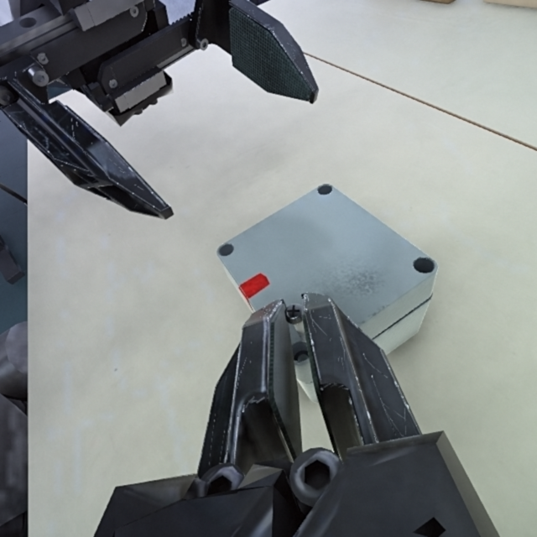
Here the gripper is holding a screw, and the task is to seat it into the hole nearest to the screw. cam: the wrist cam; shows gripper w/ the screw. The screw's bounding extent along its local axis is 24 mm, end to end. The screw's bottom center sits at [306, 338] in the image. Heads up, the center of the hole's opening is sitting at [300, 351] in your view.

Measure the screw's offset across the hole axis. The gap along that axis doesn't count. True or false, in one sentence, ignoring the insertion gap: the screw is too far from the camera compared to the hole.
True, it is too far from the camera.
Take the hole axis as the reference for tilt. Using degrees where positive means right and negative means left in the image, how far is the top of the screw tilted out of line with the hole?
-3.4°
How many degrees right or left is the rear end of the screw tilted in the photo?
3.4° left.
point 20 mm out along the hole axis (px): [291, 328]
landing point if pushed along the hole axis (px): [307, 340]
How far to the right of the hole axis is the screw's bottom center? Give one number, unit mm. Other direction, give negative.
4.0
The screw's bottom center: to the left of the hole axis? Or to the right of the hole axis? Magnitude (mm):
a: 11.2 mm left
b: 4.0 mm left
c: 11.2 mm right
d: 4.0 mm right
d
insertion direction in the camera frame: [0.22, 0.58, 0.78]
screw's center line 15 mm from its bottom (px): [298, 322]
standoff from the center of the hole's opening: 2.4 mm
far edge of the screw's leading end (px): [304, 333]
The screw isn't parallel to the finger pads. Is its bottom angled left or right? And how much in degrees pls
1.3° right
